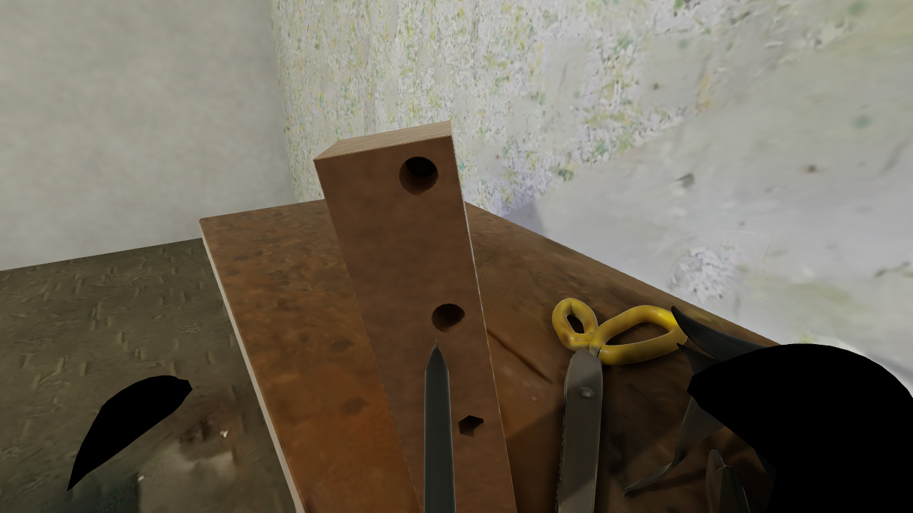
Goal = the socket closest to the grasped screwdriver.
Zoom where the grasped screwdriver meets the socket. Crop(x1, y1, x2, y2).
crop(370, 240, 540, 410)
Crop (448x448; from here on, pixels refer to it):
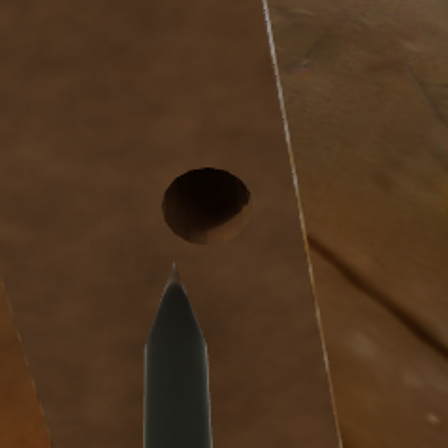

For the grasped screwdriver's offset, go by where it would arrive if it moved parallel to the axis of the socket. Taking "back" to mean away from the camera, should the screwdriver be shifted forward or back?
back

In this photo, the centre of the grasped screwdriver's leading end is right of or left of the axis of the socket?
left

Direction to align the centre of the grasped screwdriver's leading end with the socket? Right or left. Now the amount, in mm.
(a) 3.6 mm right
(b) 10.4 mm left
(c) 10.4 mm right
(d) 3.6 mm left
a

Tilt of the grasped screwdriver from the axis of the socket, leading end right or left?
left

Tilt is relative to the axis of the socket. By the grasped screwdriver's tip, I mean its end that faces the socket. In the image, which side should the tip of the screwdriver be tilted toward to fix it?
Right

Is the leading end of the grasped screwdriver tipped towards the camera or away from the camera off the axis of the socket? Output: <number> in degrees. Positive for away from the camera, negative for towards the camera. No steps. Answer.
-9

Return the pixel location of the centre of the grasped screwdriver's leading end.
(173, 261)

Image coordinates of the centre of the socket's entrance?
(207, 207)

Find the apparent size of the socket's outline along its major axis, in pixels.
90

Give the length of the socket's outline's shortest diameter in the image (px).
76

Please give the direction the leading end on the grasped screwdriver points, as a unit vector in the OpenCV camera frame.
[-0.06, -0.54, 0.84]

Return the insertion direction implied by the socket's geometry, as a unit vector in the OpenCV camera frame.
[-0.02, -0.41, 0.91]

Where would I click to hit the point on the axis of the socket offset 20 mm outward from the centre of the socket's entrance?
(208, 314)

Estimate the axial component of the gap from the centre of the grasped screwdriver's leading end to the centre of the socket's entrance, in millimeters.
12.9

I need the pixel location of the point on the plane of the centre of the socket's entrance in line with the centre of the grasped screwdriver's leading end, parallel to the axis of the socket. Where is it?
(176, 196)

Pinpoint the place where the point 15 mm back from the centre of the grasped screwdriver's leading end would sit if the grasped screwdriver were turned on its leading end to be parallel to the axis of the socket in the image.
(170, 355)

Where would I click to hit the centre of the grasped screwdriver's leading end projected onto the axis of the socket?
(208, 273)
